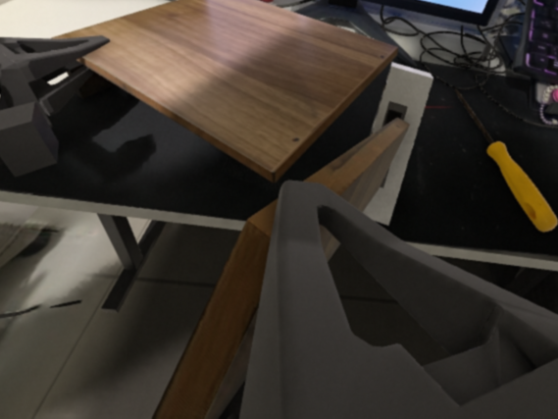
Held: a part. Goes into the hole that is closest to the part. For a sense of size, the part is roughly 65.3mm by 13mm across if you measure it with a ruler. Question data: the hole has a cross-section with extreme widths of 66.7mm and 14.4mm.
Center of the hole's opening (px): (386, 145)
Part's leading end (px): (387, 153)
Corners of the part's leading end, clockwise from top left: (397, 116), (410, 124), (377, 190), (365, 182)
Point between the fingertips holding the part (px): (263, 276)
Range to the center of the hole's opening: 30.8 cm
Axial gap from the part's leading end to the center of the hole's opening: 14.9 mm
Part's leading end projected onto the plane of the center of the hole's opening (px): (388, 146)
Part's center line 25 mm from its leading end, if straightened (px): (386, 166)
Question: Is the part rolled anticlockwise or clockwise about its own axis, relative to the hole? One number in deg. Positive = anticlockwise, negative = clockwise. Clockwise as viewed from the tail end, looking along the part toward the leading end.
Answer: -9.3
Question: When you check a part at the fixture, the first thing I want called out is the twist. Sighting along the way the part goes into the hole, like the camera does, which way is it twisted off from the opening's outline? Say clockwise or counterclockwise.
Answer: clockwise
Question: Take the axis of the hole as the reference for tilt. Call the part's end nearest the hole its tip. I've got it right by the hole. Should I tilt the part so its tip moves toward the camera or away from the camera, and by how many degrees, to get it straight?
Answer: Tip toward the camera, 8.7°
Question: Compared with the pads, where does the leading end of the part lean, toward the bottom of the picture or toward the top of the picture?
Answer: Down
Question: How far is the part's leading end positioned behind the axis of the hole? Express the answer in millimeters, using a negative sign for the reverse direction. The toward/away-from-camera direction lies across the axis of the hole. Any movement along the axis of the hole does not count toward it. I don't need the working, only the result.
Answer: 1.4
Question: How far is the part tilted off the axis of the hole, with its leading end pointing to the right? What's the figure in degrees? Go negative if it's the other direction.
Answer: 10.9
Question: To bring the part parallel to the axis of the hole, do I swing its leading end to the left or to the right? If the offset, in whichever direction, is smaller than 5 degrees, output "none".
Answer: Left
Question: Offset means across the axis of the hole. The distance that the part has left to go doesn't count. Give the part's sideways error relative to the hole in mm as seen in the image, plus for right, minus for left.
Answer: +2.0 mm
